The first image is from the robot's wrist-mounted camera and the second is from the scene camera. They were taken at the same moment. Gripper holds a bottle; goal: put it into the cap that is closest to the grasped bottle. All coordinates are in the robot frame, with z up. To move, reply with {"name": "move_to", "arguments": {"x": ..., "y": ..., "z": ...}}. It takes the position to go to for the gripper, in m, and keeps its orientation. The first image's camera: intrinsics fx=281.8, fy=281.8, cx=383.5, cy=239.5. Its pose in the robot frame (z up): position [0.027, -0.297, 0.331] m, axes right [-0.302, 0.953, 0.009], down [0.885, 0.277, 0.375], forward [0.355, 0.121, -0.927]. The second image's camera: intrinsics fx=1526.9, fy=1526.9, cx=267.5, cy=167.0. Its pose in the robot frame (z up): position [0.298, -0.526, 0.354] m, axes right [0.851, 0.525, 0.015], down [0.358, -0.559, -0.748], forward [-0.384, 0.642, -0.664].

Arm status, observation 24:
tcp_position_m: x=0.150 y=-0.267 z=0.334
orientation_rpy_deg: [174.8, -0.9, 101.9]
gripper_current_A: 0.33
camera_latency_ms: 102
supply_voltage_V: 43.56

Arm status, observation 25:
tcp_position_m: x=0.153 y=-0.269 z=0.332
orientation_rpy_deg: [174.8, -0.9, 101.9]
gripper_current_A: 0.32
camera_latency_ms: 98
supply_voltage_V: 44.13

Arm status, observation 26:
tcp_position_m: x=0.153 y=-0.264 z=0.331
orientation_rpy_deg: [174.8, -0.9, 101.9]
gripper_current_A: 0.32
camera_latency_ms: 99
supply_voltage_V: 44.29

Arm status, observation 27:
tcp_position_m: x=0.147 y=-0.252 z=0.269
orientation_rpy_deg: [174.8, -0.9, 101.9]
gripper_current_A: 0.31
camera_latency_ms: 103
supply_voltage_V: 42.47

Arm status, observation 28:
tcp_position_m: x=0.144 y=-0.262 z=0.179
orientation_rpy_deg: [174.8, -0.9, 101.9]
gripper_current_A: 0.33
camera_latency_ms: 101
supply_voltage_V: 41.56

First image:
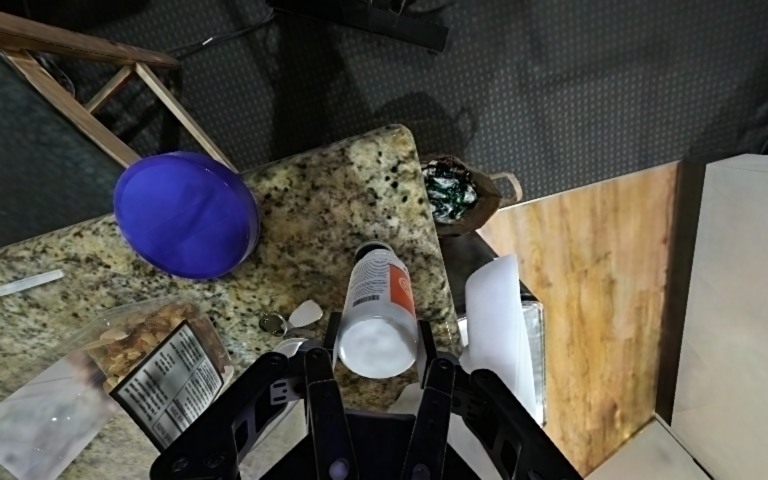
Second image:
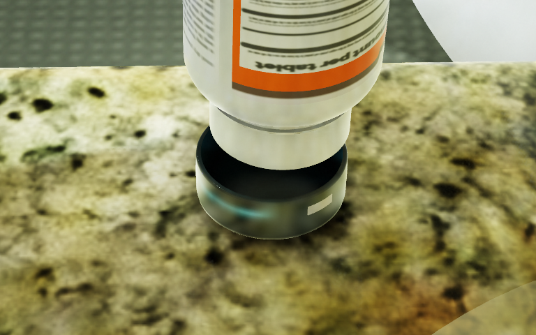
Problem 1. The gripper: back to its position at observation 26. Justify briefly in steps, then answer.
Now at x=0.144 y=-0.262 z=0.179
Move by x=0.009 y=-0.002 z=0.152
x: 0.144 + 0.009 = 0.153
y: -0.262 - 0.002 = -0.264
z: 0.179 + 0.152 = 0.331
=> {"name": "move_to", "arguments": {"x": 0.153, "y": -0.264, "z": 0.331}}
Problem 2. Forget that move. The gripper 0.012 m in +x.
{"name": "move_to", "arguments": {"x": 0.156, "y": -0.262, "z": 0.179}}
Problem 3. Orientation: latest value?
[174.8, -0.9, 101.9]
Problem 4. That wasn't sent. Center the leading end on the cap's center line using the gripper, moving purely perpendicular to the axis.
{"name": "move_to", "arguments": {"x": 0.145, "y": -0.268, "z": 0.179}}
